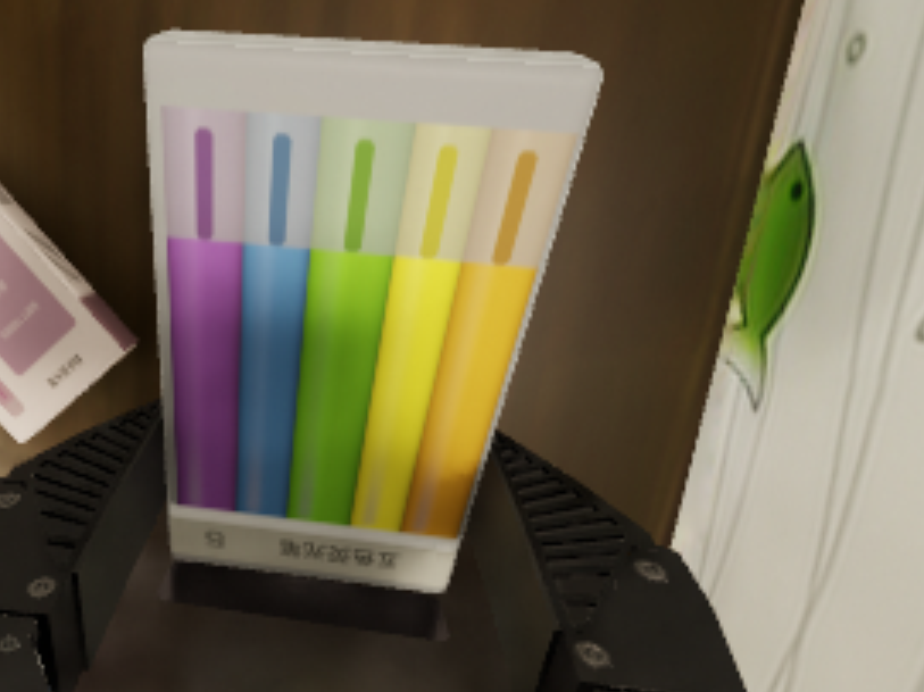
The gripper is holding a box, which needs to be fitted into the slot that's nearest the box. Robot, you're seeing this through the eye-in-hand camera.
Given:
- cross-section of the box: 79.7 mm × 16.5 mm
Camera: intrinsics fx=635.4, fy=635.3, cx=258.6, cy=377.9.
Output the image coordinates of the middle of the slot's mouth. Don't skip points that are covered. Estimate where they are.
(301, 597)

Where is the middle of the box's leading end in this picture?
(306, 558)

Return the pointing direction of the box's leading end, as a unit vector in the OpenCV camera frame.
[-0.04, 0.84, 0.55]

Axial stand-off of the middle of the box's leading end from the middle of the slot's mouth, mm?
14.0 mm

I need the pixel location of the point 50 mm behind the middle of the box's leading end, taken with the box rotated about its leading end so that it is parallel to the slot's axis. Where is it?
(324, 397)

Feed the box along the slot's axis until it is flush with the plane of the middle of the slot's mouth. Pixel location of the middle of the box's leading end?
(302, 599)

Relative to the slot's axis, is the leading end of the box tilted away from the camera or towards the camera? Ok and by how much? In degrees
away, 18°

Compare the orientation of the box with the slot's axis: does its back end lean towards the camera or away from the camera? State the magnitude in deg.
towards, 18°
